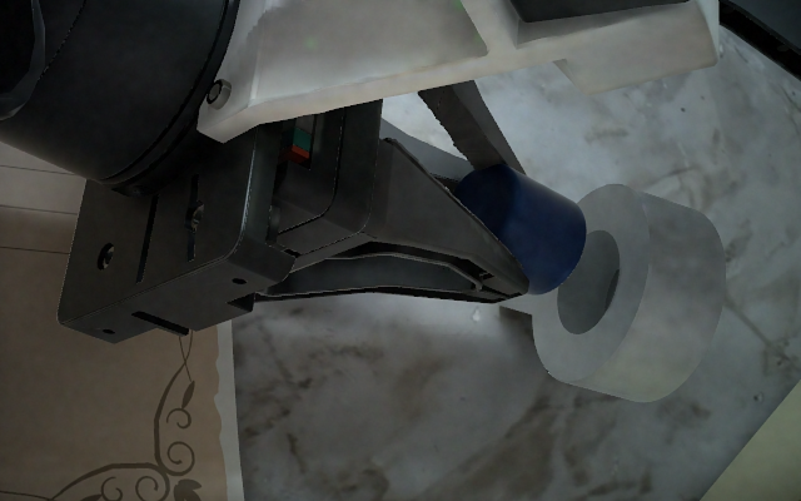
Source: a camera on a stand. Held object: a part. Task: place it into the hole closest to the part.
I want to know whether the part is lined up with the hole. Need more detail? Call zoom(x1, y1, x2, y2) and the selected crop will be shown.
zoom(350, 110, 650, 410)
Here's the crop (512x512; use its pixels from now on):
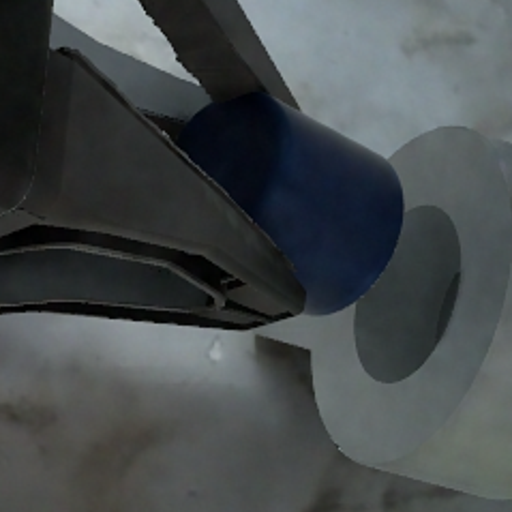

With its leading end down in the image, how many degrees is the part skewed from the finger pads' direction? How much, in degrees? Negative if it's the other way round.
0

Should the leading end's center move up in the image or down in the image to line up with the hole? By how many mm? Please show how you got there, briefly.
Leading end at [336, 232], hole at [405, 293]
Gap along the axis ≈ 14.5 mm
Pushed straight in, it lands at [418, 258]
Its miss has a component of 37.2 px up in the image
Scale that way ≈ 6.71 px/mm
Offset = 37.2 / 6.71 = 5.5 mm
Answer: down, 5.5 mm

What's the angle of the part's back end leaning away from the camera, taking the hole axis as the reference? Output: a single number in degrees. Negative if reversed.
-13

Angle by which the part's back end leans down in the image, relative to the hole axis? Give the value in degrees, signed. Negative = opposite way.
-7

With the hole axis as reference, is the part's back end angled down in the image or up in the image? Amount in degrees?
up, 7°
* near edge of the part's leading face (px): [394, 253]
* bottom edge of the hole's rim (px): [378, 381]
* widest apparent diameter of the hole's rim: 184 px
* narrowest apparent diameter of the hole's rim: 96 px
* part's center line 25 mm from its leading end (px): [216, 172]
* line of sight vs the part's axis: 49°
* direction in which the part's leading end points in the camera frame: [0.74, 0.34, 0.58]
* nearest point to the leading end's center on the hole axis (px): [324, 268]
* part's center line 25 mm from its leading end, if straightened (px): [189, 186]
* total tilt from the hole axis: 15°
